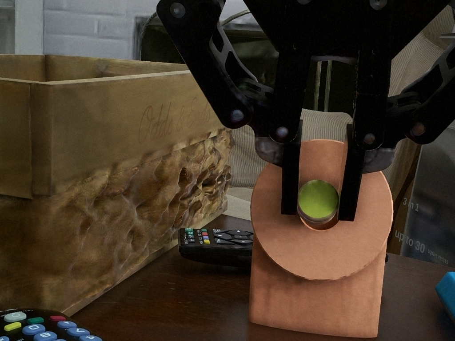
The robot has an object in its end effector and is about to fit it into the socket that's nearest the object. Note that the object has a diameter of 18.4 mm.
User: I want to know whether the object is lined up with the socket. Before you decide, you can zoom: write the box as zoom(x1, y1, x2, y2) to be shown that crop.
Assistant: zoom(260, 160, 360, 260)
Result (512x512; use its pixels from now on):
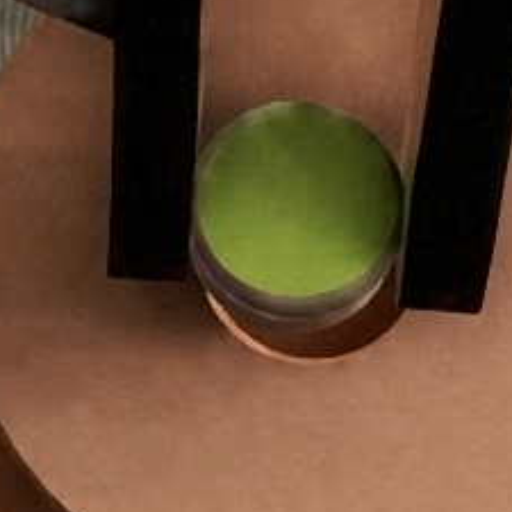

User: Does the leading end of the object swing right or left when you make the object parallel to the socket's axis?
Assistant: Right

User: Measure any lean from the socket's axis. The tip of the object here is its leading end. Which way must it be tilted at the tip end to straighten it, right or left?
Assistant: right

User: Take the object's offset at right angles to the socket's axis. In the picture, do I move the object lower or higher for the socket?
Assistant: Move it lower in the picture.

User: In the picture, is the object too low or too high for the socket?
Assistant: It's too high in the picture.

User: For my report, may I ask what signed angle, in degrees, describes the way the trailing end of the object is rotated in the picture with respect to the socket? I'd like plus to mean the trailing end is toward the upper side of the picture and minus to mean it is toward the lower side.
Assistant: +7°
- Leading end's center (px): [290, 232]
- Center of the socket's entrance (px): [310, 253]
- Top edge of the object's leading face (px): [289, 130]
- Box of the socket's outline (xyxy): [198, 142, 423, 364]
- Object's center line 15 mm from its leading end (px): [295, 213]
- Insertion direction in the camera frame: [0.16, 0.04, 0.99]
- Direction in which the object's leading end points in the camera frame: [0.10, 0.16, 0.98]
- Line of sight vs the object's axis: 6 degrees

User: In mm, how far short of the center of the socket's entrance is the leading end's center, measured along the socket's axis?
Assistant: Unclear when looking along the axis: roughly 0 to 8 mm. A look from the side would help.
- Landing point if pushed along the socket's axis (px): [291, 231]
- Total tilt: 8 degrees
